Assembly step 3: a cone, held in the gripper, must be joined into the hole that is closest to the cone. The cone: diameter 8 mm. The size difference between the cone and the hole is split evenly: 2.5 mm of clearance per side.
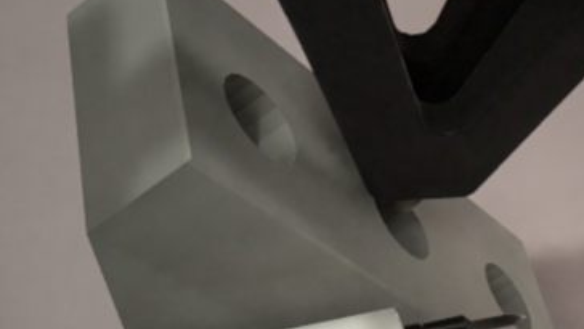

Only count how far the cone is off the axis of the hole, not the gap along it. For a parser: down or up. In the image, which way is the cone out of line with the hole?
up

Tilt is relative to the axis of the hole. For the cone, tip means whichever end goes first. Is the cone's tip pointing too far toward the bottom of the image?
Yes

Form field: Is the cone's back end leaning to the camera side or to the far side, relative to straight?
The back end leans 7.8° to the camera side.
